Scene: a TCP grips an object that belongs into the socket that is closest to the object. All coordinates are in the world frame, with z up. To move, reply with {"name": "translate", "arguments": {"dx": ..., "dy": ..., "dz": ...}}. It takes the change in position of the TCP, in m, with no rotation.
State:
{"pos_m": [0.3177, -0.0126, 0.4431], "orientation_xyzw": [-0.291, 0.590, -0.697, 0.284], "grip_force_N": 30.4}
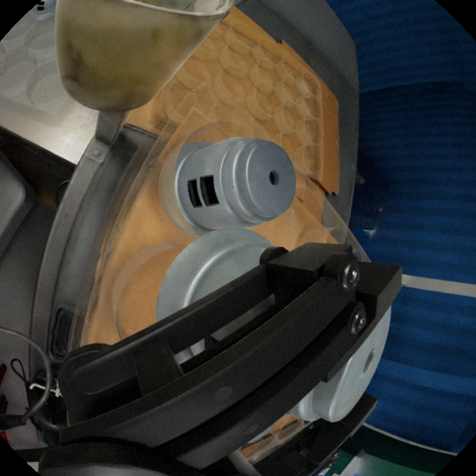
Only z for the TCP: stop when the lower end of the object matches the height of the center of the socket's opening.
{"name": "translate", "arguments": {"dx": 0.0000, "dy": 0.0000, "dz": -0.0358}}
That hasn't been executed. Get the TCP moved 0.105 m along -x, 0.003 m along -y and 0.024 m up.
{"name": "translate", "arguments": {"dx": -0.1050, "dy": -0.0030, "dz": 0.0240}}
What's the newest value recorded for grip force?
30.4 N
